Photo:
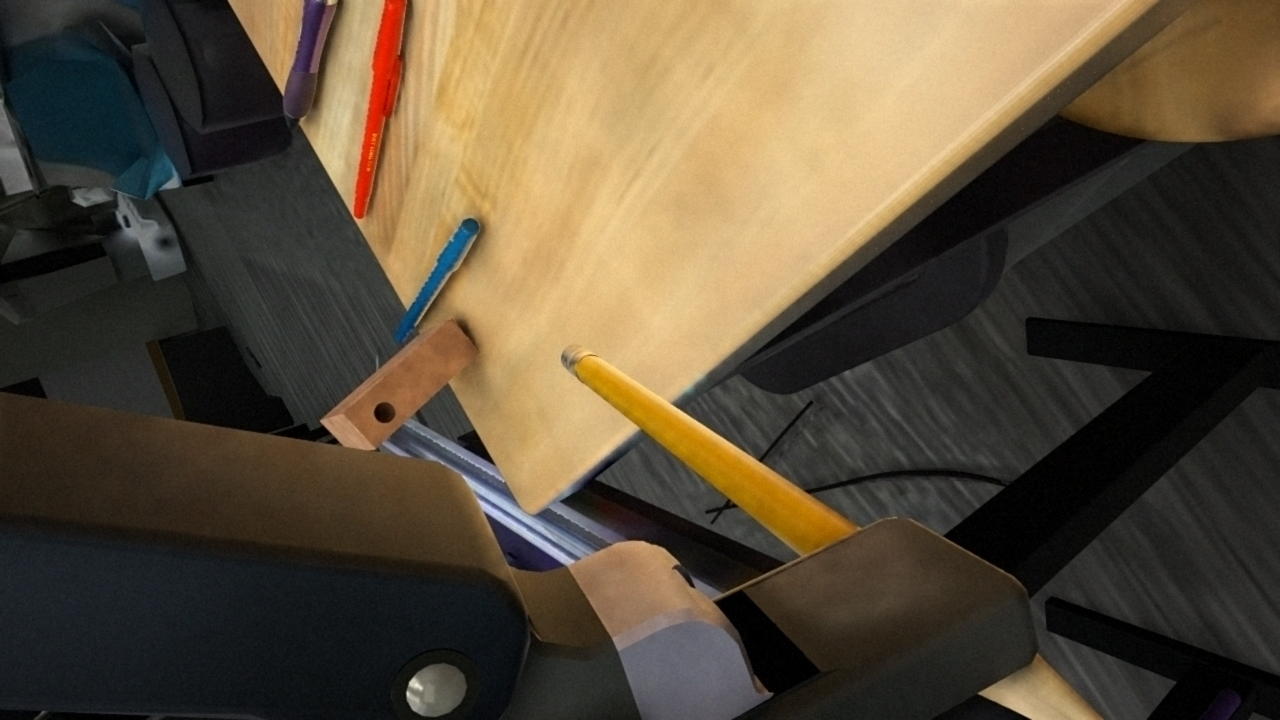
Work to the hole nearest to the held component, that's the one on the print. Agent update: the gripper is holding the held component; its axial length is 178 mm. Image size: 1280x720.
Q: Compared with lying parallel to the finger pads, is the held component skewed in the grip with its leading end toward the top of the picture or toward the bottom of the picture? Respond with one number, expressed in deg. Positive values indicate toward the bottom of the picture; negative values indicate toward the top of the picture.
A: 0
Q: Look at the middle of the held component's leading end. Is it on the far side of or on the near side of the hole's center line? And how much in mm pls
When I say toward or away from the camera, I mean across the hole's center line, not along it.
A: Far side, 3.0 mm
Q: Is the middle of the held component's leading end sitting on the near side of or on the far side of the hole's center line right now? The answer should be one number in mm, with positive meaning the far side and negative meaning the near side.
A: +3.0
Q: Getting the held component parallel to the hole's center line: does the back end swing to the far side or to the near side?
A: Far side
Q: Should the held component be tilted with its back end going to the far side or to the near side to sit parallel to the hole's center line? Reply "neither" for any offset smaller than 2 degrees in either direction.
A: Far side
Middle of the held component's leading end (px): (575, 358)
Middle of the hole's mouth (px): (384, 412)
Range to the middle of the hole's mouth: 40.2 cm
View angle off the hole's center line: 15 degrees
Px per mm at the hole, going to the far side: 2.3
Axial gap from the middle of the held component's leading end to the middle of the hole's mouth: 181.3 mm
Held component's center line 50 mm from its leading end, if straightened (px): (678, 329)
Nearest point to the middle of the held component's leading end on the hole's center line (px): (566, 364)
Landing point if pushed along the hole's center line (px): (390, 408)
